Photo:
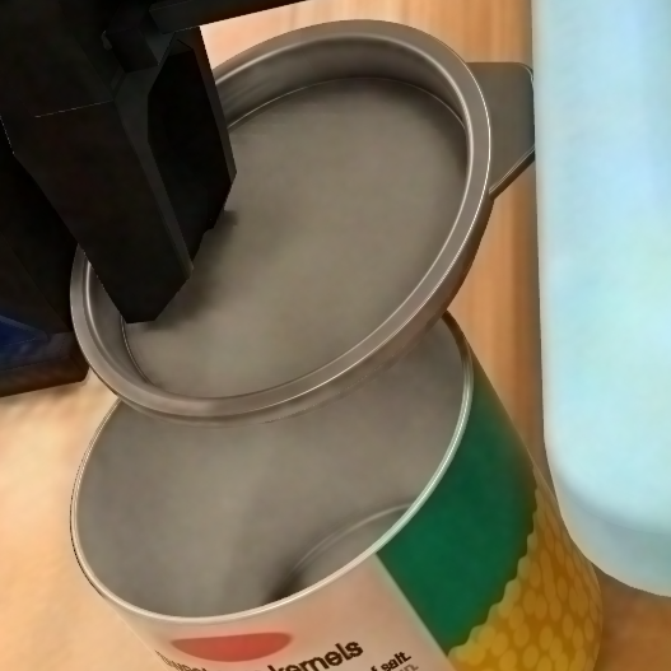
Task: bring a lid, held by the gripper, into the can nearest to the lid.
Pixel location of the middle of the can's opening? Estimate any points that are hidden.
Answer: (259, 439)
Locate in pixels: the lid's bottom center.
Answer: (297, 250)
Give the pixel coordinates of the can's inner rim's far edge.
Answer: (194, 330)
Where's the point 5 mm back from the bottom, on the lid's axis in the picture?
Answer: (280, 229)
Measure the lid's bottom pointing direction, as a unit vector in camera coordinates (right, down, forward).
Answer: [0.53, 0.41, 0.74]
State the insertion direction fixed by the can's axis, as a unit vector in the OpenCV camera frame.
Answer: [0.50, 0.57, 0.66]
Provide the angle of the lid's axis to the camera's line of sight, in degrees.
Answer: 45.8°
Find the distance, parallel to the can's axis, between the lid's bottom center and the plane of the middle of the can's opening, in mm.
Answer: 11.8 mm
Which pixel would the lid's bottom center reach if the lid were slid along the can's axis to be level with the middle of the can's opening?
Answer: (333, 309)
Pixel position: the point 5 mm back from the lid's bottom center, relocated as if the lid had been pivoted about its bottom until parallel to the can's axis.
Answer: (281, 224)
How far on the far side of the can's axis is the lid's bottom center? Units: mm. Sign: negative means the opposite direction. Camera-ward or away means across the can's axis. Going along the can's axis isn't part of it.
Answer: +14.6
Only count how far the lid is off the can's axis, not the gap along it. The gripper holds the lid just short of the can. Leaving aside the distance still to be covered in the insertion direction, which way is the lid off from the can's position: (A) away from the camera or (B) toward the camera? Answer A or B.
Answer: A
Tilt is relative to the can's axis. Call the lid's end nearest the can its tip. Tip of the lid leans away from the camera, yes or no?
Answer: Yes
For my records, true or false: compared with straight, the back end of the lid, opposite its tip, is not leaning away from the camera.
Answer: True
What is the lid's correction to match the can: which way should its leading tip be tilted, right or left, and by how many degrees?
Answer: Left, 5.6 degrees
